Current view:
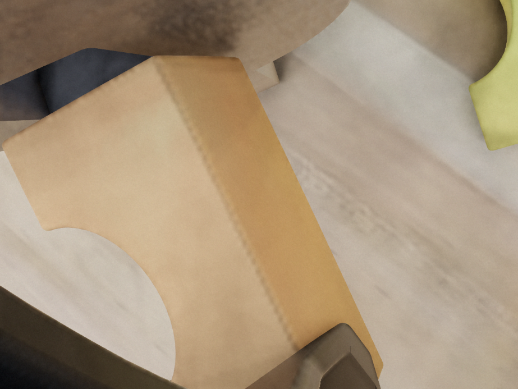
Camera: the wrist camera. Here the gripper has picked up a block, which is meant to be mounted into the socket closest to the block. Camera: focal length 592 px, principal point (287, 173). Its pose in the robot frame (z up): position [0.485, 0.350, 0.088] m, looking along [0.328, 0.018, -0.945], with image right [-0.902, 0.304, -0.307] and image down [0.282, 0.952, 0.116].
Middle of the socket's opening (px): (65, 90)
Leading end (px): (126, 92)
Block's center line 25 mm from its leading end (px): (179, 203)
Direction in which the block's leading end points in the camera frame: [-0.42, -0.91, -0.06]
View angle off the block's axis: 80°
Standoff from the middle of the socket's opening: 3 mm
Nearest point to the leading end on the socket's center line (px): (70, 106)
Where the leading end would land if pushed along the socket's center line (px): (121, 77)

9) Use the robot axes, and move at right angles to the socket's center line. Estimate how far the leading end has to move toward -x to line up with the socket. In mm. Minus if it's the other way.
-9

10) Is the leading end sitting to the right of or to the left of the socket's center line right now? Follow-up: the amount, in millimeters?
11 mm right

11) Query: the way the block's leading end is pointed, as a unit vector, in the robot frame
[0.10, -0.99, 0.08]

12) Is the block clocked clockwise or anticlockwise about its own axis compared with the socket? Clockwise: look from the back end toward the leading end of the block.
Anticlockwise

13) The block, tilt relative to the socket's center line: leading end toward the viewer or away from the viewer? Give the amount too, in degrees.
1° toward

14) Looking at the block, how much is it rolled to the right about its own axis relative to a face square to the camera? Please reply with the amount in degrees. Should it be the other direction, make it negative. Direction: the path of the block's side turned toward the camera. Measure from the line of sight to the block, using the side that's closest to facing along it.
-32

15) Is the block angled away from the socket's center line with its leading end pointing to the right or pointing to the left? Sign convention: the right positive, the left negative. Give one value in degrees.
-7

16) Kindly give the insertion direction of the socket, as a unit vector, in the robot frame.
[0.00, -1.00, 0.00]

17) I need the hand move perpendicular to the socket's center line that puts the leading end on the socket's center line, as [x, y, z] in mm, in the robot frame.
[8.6, 0.0, 7.2]
